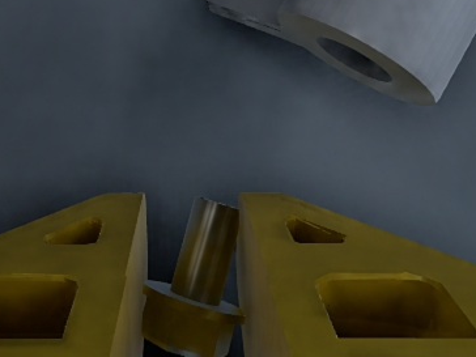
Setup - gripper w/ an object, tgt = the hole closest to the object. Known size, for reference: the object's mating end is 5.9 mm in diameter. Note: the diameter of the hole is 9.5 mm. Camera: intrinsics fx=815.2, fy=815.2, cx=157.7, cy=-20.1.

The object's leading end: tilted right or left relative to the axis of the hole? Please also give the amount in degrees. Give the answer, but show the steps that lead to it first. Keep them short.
Leading end at (219, 203)
10 mm back along its center line: (197, 288)
If it were straight, that would be at (175, 278)
The difference has a component of 24.1 px right
At about 8.77 px/mm, that's 24.1 / 8.77 = 2.7 mm
Its tail end leans asin(2.7 / 10) = 16° that way, so its leading end points left
=> left, 16 degrees

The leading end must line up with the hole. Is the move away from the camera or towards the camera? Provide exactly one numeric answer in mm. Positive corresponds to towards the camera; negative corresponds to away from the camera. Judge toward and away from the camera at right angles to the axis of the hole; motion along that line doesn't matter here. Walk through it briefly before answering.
Leading end at (219, 203), hole at (353, 59)
Gap along the axis ≈ 21.7 mm
Pushed straight in, it lands at (309, 49)
Its miss has a component of 12.7 px away from the camera
Scale that way ≈ 1.7 px/mm
Offset = 12.7 / 1.7 = 7.5 mm
=> 7.5

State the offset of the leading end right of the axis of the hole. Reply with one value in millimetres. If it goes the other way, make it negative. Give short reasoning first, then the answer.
Leading end at (219, 203), hole at (353, 59)
Gap along the axis ≈ 21.7 mm
Pushed straight in, it lands at (309, 49)
Its miss has a component of 42.5 px left
Scale that way ≈ 8.64 px/mm
Offset = 42.5 / 8.64 = 4.9 mm
=> -4.9

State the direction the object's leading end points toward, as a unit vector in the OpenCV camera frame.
[0.28, -0.93, 0.22]

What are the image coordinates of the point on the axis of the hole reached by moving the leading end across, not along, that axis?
(256, 228)
